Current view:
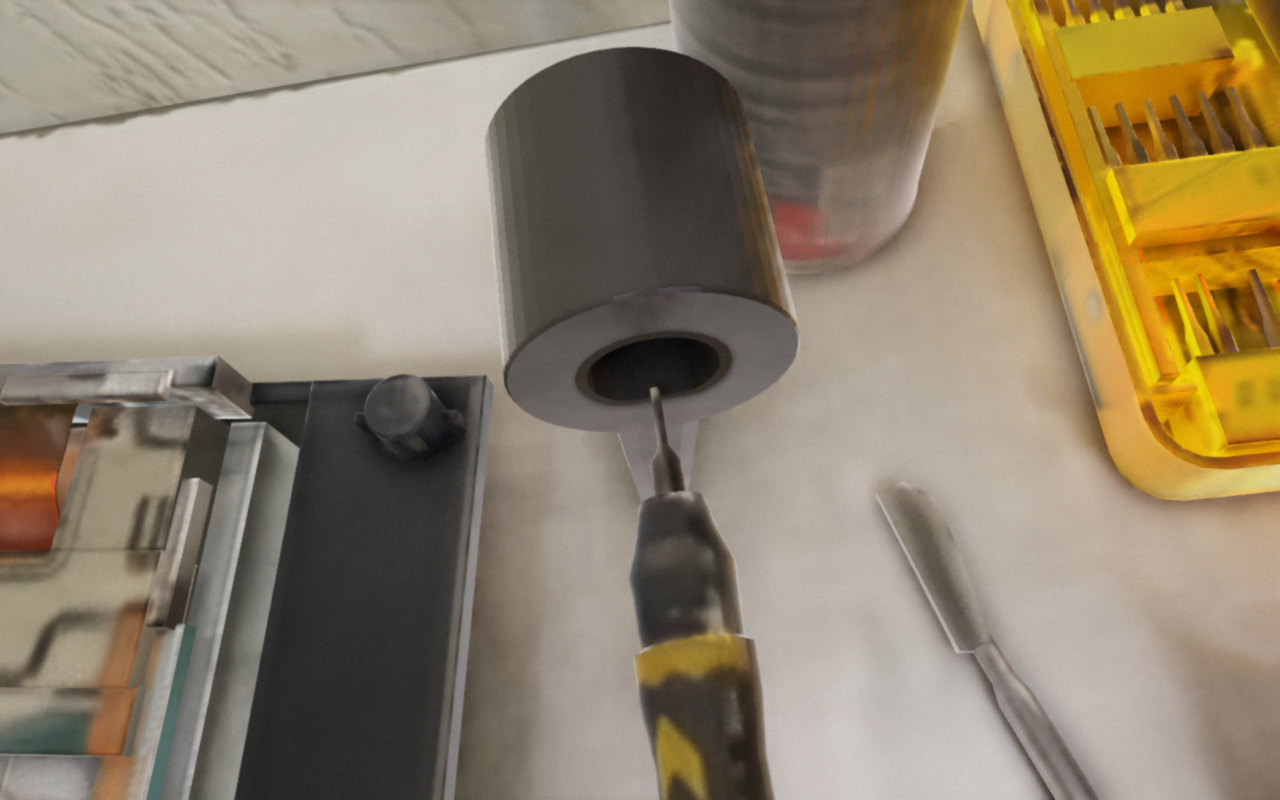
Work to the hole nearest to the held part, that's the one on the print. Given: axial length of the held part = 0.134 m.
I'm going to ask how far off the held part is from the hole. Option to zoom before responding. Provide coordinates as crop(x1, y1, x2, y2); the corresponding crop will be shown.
crop(420, 230, 920, 730)
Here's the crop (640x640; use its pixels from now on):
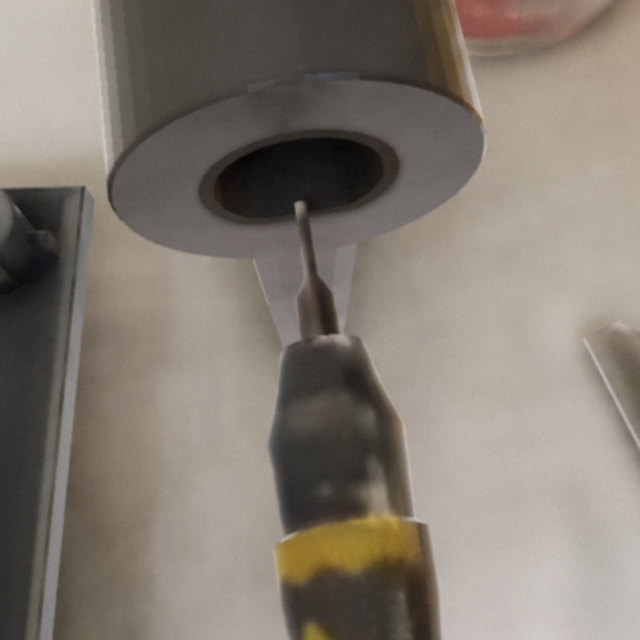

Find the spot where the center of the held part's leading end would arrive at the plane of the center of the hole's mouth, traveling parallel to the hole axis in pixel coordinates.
(298, 191)

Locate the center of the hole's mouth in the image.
(299, 181)

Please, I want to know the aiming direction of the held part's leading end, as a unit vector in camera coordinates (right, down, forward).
[-0.13, -0.90, 0.42]

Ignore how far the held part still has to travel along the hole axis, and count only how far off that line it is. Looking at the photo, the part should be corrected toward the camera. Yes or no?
Yes

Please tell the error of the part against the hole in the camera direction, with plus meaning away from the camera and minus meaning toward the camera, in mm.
+2 mm

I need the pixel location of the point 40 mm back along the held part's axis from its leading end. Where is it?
(357, 583)

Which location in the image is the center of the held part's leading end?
(300, 203)

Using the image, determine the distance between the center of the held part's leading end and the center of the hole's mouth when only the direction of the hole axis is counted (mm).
1 mm

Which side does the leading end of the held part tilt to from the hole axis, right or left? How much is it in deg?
right, 1°
